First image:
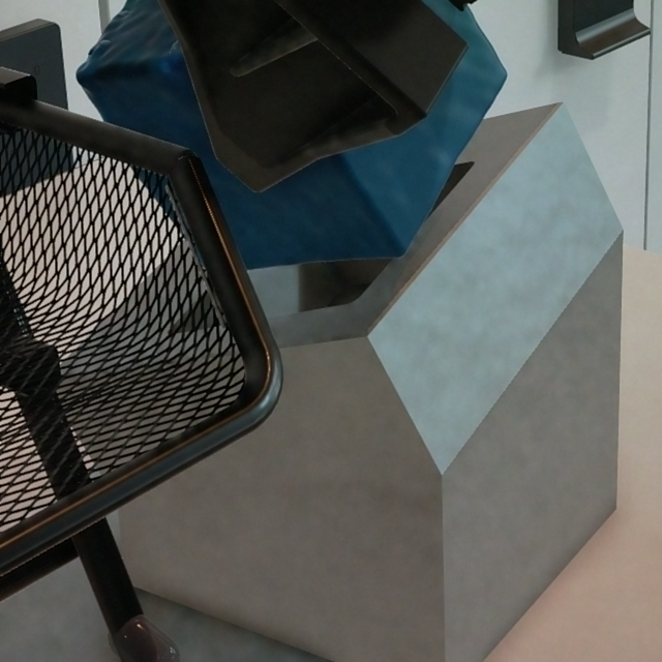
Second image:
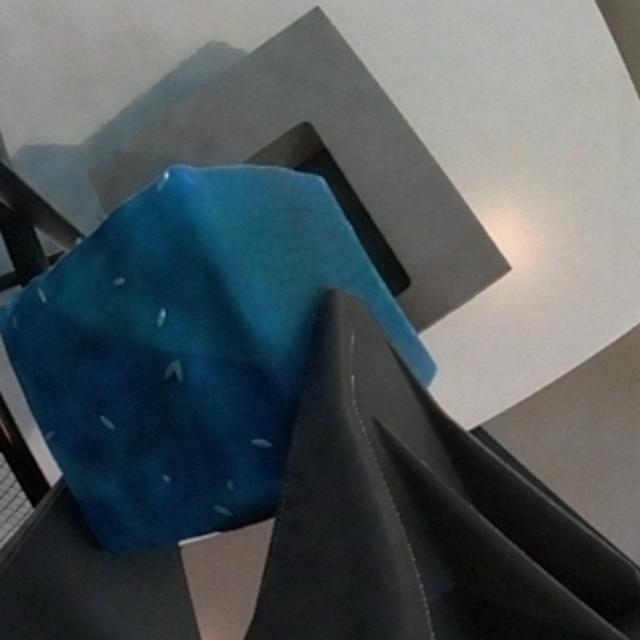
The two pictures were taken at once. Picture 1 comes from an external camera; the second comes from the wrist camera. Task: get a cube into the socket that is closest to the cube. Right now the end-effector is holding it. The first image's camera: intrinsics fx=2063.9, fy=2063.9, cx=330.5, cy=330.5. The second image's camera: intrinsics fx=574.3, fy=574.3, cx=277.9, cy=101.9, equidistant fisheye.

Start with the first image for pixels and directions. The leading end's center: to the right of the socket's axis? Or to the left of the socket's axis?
Right
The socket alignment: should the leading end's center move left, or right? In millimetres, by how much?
15 mm left
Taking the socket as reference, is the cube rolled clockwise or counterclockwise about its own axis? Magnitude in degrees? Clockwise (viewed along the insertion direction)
2.7° clockwise
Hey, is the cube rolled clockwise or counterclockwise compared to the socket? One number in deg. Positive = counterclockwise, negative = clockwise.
-2.7
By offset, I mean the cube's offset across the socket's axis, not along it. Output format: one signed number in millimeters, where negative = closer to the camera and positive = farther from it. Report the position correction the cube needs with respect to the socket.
17
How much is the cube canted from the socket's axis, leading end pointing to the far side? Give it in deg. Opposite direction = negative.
13.1
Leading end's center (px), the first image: (356, 174)
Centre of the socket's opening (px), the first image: (320, 247)
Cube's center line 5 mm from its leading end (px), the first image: (346, 158)
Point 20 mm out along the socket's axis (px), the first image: (282, 176)
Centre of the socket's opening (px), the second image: (269, 255)
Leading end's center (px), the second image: (282, 327)
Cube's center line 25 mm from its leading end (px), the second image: (230, 349)
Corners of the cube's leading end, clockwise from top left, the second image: (154, 281), (318, 166), (443, 372), (250, 460)
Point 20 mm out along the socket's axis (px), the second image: (243, 248)
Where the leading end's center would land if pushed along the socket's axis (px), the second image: (301, 326)
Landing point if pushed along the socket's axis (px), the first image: (390, 238)
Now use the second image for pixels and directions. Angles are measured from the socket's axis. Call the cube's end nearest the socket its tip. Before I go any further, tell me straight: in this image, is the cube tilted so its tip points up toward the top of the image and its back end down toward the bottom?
Yes
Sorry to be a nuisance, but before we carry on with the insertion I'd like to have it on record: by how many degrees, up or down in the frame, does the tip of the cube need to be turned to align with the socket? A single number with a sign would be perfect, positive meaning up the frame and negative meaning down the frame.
-12.1°
